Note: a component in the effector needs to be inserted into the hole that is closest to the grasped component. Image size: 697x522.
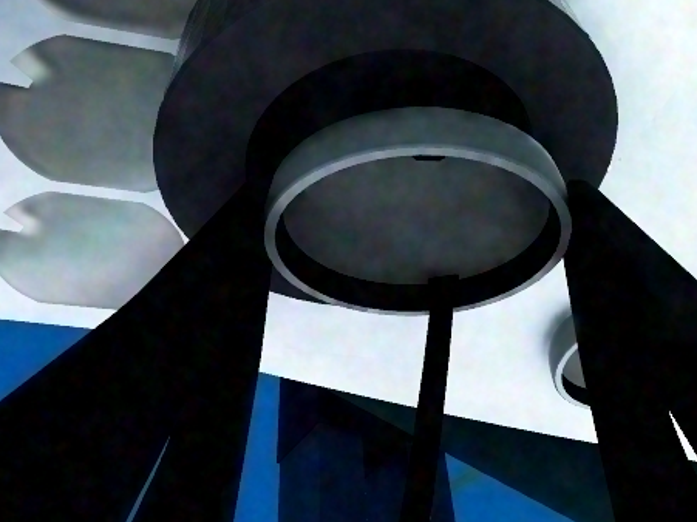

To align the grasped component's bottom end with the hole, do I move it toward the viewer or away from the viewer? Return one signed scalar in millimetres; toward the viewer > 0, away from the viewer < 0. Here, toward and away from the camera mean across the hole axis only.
0.4
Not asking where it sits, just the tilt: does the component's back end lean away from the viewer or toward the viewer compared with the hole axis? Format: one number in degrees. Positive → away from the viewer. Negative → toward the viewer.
7
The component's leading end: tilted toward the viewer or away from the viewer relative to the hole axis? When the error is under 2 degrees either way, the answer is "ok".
toward
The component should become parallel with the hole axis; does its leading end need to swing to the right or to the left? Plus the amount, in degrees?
5 degrees left
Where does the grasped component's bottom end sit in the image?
[414, 192]
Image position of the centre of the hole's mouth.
[391, 165]
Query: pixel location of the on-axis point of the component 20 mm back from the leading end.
[421, 316]
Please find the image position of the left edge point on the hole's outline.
[248, 188]
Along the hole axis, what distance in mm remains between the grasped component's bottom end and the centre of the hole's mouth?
6.1 mm
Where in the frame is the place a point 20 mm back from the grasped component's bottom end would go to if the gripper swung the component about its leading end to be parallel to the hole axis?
[433, 305]
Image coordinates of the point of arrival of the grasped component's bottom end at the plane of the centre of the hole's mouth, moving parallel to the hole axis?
[409, 164]
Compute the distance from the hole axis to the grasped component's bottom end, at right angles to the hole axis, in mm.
3.1
